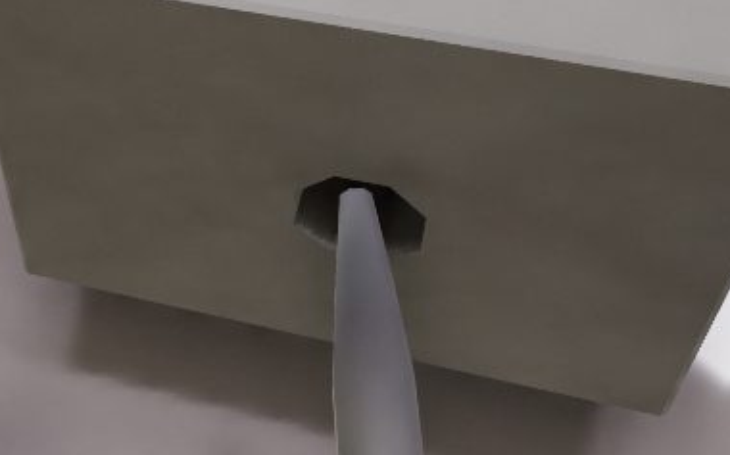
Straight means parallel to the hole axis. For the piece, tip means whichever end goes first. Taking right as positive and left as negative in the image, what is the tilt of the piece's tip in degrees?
-16°
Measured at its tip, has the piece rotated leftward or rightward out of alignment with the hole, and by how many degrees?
Leftward, 16°
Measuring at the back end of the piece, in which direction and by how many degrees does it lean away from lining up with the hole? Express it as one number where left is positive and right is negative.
-16°
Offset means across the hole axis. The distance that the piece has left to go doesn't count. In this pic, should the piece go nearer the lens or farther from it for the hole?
Farther
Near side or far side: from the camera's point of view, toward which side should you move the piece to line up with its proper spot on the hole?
Far side
